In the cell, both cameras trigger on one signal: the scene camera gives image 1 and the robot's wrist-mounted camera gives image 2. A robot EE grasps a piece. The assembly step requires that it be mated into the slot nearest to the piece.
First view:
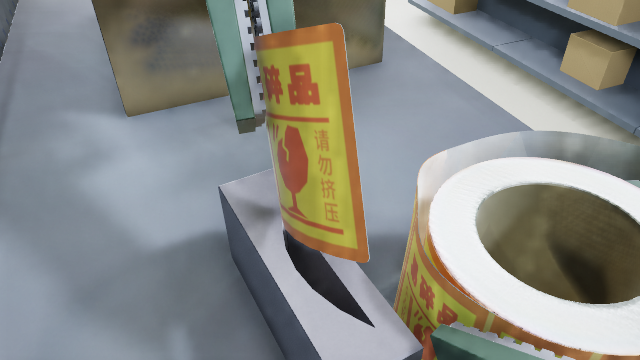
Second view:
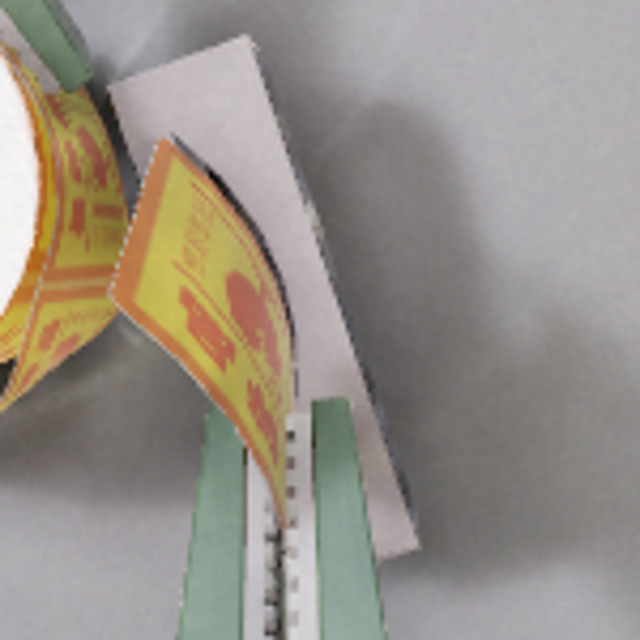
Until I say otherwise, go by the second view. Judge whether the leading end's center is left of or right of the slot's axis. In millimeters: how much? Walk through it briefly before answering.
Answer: Leading end at (251, 289), slot at (255, 289)
Gap along the axis ≈ 12.0 mm
Pushed straight in, it lands at (259, 285)
Its miss has a component of 3.1 px right
Scale that way ≈ 6.41 px/mm
Offset = 3.1 / 6.41 = 0.5 mm
Answer: 0.5 mm right

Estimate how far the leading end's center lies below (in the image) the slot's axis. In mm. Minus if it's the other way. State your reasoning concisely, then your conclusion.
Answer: Leading end at (251, 289), slot at (255, 289)
Gap along the axis ≈ 12.0 mm
Pushed straight in, it lands at (259, 285)
Its miss has a component of 3.4 px up in the image
Scale that way ≈ 6.45 px/mm
Offset = 3.4 / 6.45 = 0.5 mm
Answer: -0.5

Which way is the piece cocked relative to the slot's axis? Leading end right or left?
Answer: left

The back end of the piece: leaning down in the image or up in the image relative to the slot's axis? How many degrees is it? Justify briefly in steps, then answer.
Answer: Leading end at (251, 289)
50 mm back along its center line: (236, 483)
If it were straight, that would be at (206, 309)
The difference has a component of 178.2 px down in the image
At about 9.23 px/mm, that's 178.2 / 9.23 = 19.3 mm
Its back end leans asin(19.3 / 50) = 23° that way, so its leading end points up in the image
Answer: 23° down
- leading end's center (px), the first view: (307, 234)
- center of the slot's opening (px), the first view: (309, 263)
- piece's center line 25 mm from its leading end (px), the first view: (293, 143)
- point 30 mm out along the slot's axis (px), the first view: (305, 180)
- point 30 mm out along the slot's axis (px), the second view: (235, 299)
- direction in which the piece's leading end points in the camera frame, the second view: [0.00, -0.49, 0.87]
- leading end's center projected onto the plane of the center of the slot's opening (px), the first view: (308, 264)
